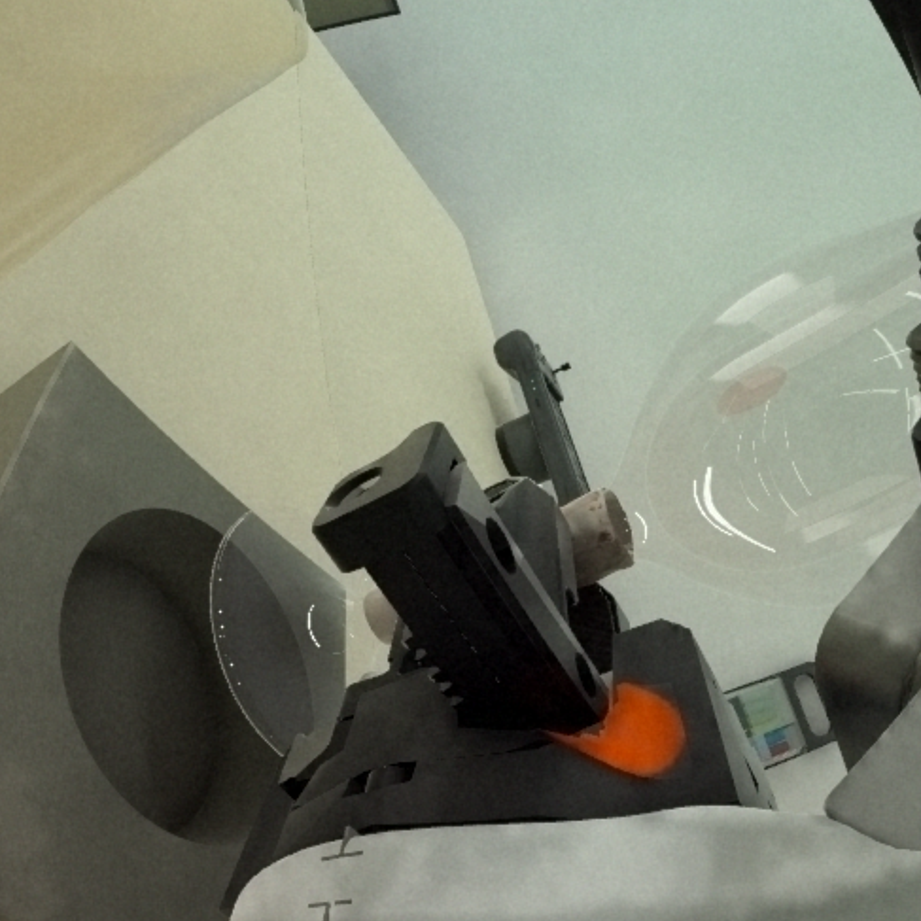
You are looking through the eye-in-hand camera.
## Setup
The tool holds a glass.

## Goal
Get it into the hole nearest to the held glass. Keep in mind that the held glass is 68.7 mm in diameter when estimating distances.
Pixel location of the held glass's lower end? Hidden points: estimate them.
x=315, y=639
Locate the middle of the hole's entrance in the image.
x=204, y=673
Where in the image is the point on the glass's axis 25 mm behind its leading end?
x=400, y=611
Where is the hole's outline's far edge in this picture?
x=298, y=646
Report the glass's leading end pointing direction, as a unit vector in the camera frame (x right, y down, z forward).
[-0.88, 0.43, 0.19]
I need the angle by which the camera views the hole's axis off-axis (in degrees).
47
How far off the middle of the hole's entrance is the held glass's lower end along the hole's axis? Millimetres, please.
8.6 mm
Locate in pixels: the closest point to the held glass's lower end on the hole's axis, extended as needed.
x=233, y=665
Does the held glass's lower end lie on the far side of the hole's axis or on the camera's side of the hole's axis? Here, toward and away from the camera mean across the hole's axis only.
far side
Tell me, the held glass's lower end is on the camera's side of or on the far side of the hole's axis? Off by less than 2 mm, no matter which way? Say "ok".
far side
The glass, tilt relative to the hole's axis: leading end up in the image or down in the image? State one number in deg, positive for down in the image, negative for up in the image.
+1
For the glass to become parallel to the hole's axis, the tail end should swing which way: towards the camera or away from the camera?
away
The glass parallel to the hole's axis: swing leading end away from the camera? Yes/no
no
